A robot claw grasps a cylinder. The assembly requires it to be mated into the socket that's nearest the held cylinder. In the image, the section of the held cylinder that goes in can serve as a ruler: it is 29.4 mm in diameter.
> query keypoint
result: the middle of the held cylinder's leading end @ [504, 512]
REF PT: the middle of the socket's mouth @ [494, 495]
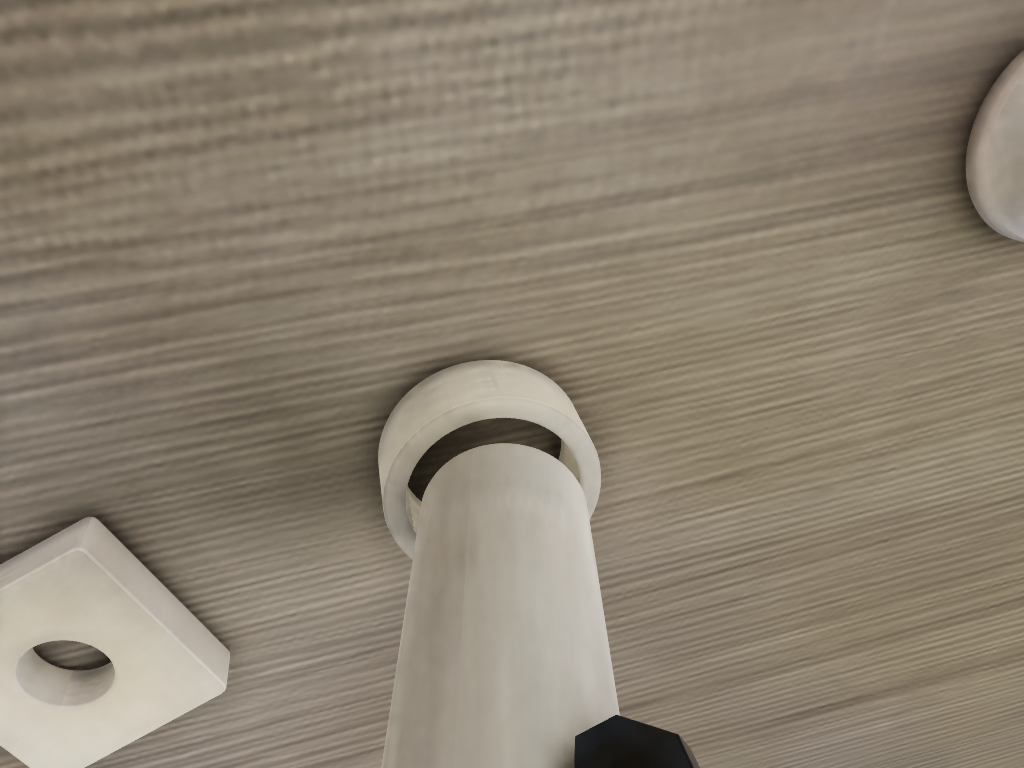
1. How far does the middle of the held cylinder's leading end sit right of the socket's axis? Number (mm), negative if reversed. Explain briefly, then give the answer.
Leading end at [504, 512], socket at [494, 495]
Gap along the axis ≈ 7.4 mm
Pushed straight in, it lands at [496, 488]
Its miss has a component of 4.0 px right
Scale that way ≈ 5.42 px/mm
Offset = 4.0 / 5.42 = 0.7 mm
=> 0.7
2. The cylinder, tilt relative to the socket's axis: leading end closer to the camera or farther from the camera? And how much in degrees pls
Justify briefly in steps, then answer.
If it were straight, the cylinder would be seen about 38° from end-on
It's seen about 34° from end-on
Its back end leans 38 - 34 = 4° closer to the camera, so its leading end points farther from the camera
=> Farther, 4°
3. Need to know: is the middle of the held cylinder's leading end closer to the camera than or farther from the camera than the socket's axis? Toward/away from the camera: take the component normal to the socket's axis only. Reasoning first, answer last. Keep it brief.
Leading end at [504, 512], socket at [494, 495]
Gap along the axis ≈ 7.4 mm
Pushed straight in, it lands at [496, 488]
Its miss has a component of 6.1 px closer to the camera
Scale that way ≈ 4.38 px/mm
Offset = 6.1 / 4.38 = 1.4 mm
=> Closer
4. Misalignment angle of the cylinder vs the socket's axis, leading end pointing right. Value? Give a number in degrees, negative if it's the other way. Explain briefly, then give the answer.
Leading end at [504, 512]
50 mm back along its center line: [505, 741]
If it were straight, that would be at [575, 746]
The difference has a component of 65.9 px left
At about 7.98 px/mm, that's 65.9 / 7.98 = 8.3 mm
Its back end leans asin(8.3 / 50) = 10° that way, so its leading end points right
=> 10
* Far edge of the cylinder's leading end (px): [522, 577]
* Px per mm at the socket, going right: 5.4
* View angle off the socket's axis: 37°
